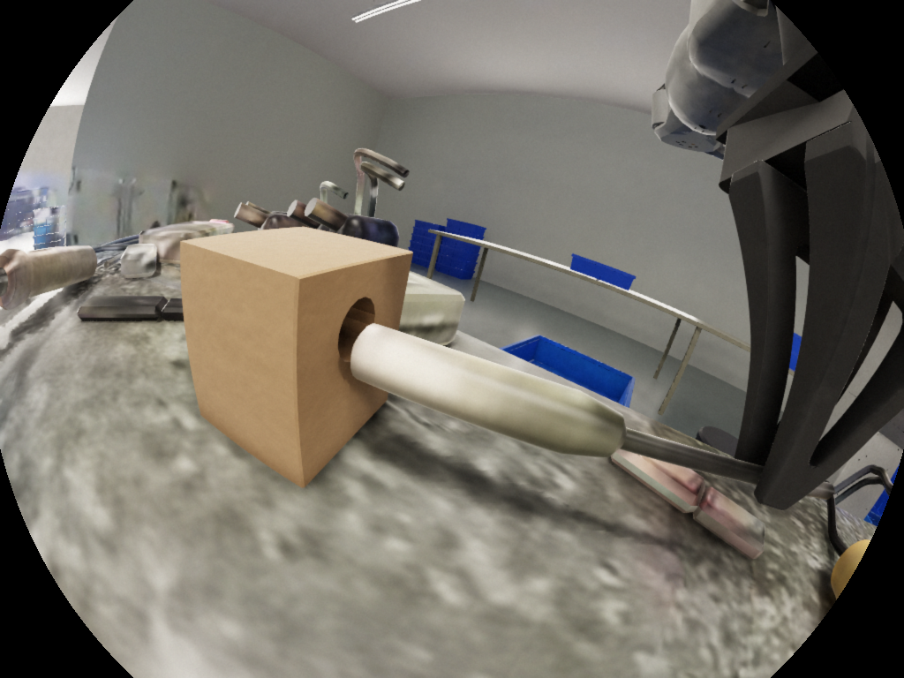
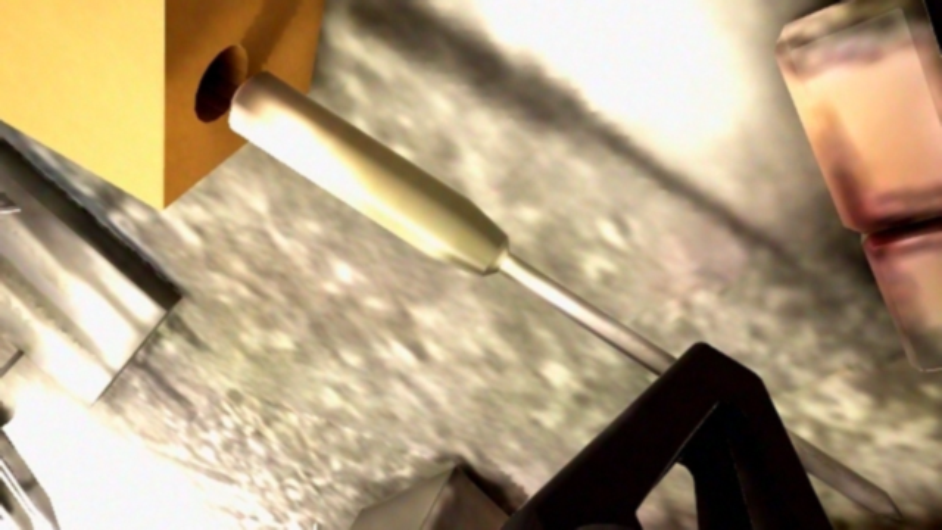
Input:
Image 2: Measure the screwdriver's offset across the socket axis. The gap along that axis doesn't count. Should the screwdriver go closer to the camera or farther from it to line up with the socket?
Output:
Closer

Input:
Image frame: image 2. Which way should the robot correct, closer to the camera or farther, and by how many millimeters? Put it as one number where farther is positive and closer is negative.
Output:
-4.1 mm

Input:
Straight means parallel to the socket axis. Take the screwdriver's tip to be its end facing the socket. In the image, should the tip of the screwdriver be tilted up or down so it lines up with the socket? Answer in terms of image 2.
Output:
down
